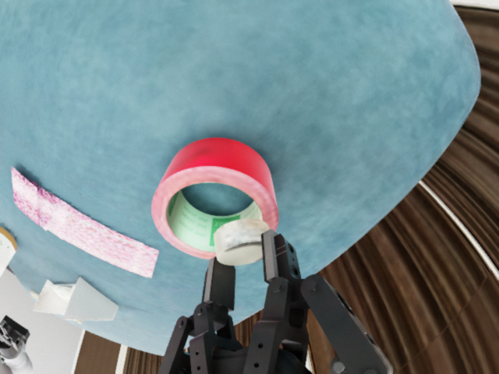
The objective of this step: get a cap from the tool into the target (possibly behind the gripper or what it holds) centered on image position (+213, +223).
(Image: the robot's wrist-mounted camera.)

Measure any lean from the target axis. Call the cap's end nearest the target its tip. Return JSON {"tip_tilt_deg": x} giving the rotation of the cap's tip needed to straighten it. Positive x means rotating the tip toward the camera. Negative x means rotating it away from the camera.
{"tip_tilt_deg": -14}
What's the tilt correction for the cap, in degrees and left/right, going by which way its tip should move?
12° right
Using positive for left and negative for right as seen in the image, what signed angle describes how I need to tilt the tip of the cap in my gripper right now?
-12°
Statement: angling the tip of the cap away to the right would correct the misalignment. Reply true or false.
true
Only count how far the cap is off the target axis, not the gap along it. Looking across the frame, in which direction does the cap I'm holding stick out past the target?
To the right.
